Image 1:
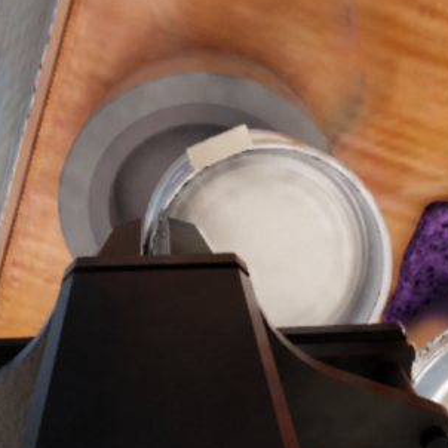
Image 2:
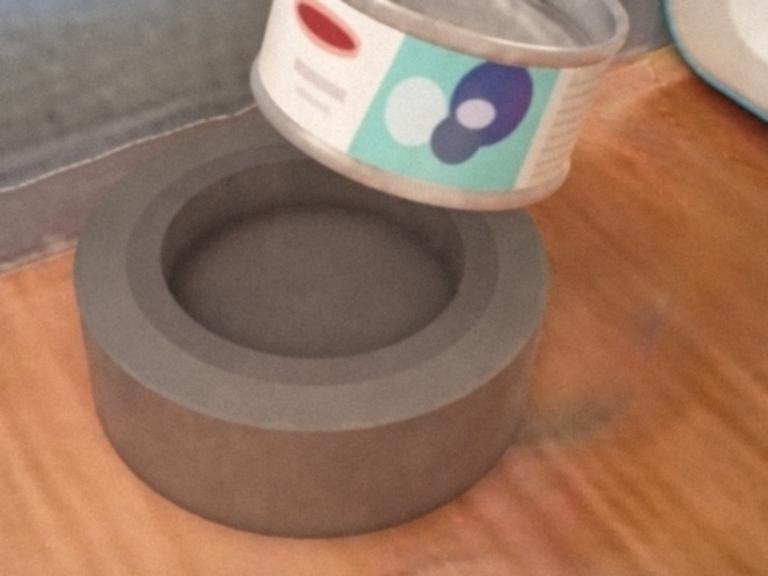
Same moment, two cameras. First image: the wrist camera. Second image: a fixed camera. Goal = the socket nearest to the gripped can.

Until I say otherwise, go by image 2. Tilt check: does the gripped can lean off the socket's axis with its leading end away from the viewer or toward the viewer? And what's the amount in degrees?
8° toward
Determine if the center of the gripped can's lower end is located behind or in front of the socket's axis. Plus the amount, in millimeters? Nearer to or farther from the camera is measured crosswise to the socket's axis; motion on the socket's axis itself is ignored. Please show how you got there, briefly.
Image 2: leading end at (410, 119), socket at (314, 249)
Image 1: leading end at (250, 235), socket at (200, 210)
Let g be the gap along the axis, d the offset away from image 2's camera, and s the offset to the right in image 2
s ≈ 19.1 mm
In image 2 it looks 26.4 mm out along the axis: 0.76 g + 0.65 d - 0.03 s = 26.4
In image 1 it looks 6.9 mm out along the axis: 0.44 g - 0.67 d - 0.59 s = 6.9
Solving: g = 37.6 mm, d = -2.4 mm
Answer: 2.4 mm in front
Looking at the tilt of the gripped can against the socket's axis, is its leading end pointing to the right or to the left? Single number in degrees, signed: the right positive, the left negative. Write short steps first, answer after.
Leading end at (410, 119)
20 mm back along its center line: (441, 28)
If it were straight, that would be at (417, 30)
The difference has a component of 24.1 px to the right
At about 5.27 px/mm, that's 24.1 / 5.27 = 4.6 mm
Its back end leans asin(4.6 / 20) = 13° that way, so its leading end points to the left
Answer: -13
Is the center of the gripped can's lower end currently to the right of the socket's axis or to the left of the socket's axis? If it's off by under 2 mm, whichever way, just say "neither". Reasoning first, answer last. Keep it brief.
Leading end at (410, 119), socket at (314, 249)
Gap along the axis ≈ 37.6 mm
Pushed straight in, it lands at (399, 260)
Its miss has a component of 86.0 px to the right
Scale that way ≈ 4.5 px/mm
Offset = 86.0 / 4.5 = 19.1 mm
Answer: Right
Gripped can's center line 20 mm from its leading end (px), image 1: (261, 253)
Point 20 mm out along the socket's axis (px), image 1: (198, 236)
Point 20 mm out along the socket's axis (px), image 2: (315, 177)
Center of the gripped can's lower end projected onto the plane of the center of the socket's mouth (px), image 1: (245, 185)
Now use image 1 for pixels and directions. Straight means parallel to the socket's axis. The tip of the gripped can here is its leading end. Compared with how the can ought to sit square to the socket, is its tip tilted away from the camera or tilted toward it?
Away from the camera
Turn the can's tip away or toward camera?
toward
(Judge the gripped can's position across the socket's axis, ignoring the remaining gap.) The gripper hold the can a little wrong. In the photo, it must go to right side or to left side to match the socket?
Left side
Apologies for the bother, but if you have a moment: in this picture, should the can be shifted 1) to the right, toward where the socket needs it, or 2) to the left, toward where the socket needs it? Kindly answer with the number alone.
2
